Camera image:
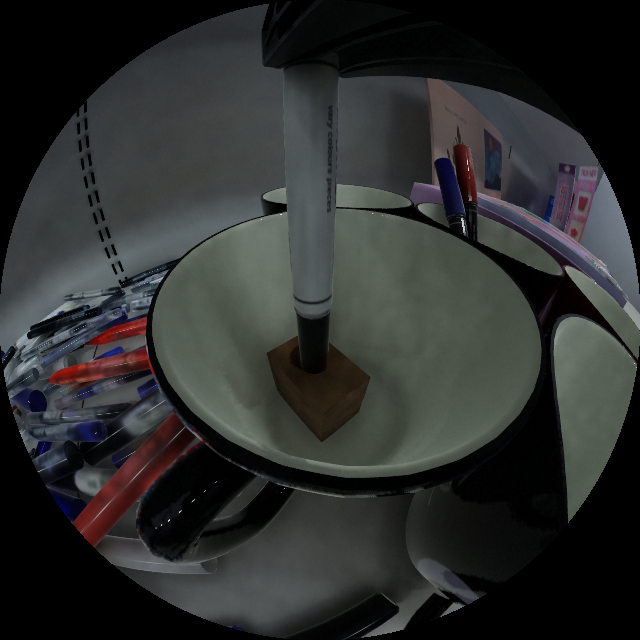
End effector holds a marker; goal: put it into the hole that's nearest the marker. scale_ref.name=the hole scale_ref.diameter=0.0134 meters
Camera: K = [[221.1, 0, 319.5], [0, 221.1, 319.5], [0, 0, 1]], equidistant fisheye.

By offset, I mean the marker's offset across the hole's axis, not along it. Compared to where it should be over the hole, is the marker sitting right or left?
right
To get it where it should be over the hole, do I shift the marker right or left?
left
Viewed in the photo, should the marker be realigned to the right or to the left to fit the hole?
Left
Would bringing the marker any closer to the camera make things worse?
Yes
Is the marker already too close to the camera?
Yes
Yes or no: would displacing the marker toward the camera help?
No
